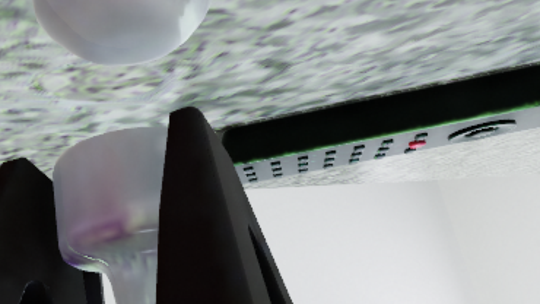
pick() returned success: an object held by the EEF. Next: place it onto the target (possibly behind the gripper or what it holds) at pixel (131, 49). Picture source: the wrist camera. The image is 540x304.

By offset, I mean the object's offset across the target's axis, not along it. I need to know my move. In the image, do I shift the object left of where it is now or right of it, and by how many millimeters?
Right of it, 2 mm
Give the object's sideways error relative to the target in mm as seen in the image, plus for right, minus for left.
-2 mm
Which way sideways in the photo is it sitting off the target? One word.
left
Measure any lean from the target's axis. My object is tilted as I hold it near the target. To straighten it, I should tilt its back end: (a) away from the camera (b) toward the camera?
a
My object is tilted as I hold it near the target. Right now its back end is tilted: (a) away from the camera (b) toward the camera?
b
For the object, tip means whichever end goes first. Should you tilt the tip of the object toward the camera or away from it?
toward
